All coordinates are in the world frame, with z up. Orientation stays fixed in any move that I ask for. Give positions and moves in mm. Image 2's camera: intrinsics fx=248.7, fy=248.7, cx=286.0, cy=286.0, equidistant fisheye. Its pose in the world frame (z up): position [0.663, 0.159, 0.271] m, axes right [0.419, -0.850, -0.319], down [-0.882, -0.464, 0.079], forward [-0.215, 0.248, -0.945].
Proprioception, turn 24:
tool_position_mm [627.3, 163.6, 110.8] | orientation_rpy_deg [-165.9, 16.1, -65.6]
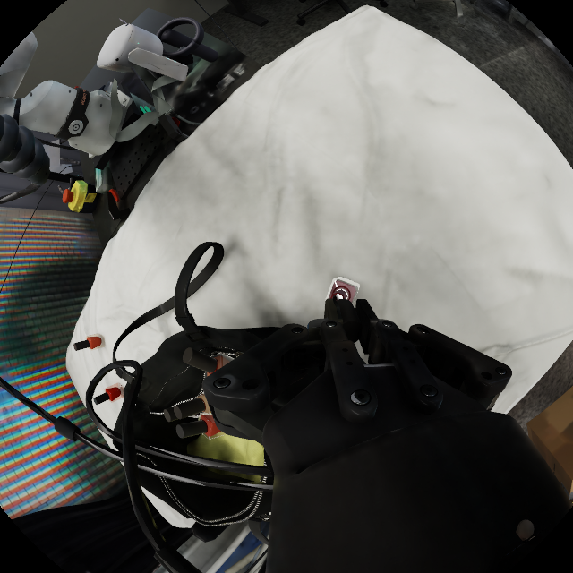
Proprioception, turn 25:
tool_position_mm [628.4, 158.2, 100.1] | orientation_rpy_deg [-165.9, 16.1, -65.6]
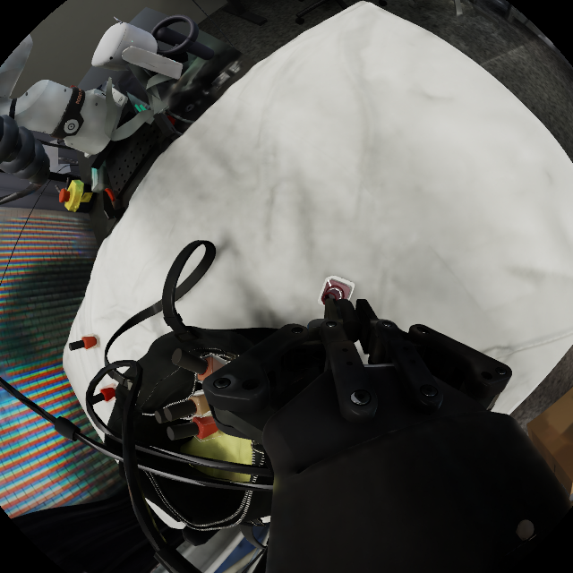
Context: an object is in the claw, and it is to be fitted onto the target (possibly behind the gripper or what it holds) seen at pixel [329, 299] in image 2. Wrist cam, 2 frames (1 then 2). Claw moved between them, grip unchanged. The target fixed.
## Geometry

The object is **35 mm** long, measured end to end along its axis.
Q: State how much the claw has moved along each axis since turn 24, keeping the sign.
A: [1.1, -5.4, -10.7]

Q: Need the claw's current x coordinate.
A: 628.4 mm

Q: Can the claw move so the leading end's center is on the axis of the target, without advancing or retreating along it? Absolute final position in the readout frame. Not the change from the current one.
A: [627.3, 171.0, 100.1]

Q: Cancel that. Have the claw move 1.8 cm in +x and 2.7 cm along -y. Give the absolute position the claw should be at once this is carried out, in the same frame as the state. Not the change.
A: [646.4, 131.2, 100.1]
